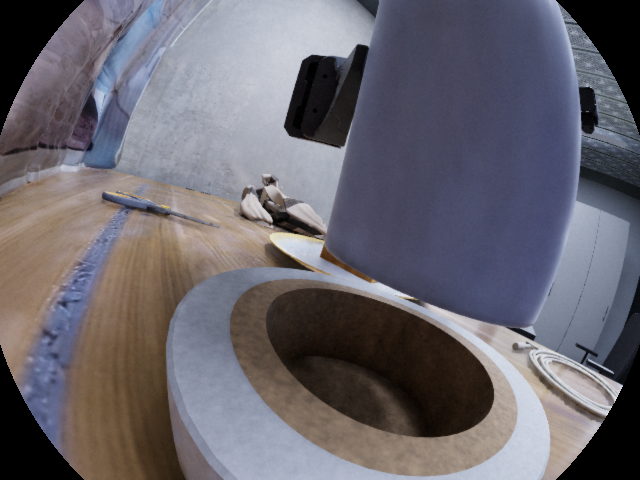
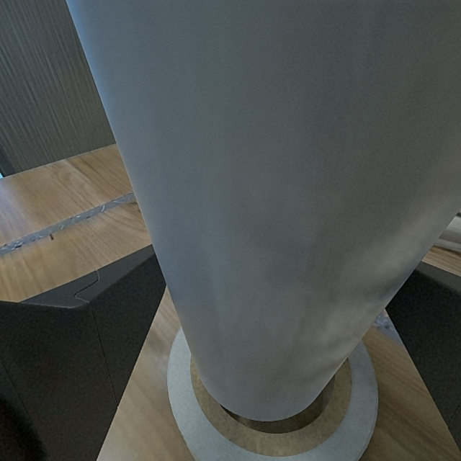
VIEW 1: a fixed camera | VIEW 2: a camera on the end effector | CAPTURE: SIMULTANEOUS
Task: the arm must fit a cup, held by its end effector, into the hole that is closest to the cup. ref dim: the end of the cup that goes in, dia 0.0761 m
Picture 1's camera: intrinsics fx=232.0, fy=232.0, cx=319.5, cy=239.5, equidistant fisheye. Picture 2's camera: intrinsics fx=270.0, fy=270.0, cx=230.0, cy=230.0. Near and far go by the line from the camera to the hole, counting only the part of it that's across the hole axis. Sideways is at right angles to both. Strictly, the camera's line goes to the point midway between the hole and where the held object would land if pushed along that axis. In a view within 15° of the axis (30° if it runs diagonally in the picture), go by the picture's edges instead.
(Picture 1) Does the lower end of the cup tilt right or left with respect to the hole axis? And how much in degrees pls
Right, 1°
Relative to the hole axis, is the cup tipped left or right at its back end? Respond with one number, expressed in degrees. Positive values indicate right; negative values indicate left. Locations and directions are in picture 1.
-1
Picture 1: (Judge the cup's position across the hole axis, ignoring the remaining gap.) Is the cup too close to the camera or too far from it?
Too far
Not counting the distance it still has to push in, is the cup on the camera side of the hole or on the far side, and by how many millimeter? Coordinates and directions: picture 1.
On the far side, 6.3 mm.
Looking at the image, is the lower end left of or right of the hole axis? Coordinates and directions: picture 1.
Right
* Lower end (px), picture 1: (430, 279)
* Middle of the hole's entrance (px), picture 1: (389, 340)
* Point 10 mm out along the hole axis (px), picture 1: (402, 312)
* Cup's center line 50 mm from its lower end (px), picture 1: (468, 134)
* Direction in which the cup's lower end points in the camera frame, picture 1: [-0.29, 0.95, 0.12]
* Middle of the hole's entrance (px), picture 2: (268, 356)
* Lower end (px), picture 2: (259, 344)
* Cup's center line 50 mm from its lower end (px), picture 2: (267, 285)
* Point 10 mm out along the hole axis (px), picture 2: (269, 348)
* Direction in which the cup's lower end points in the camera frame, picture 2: [0.01, 0.78, 0.63]
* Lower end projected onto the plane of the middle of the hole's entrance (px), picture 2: (258, 363)
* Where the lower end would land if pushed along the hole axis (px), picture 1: (403, 338)
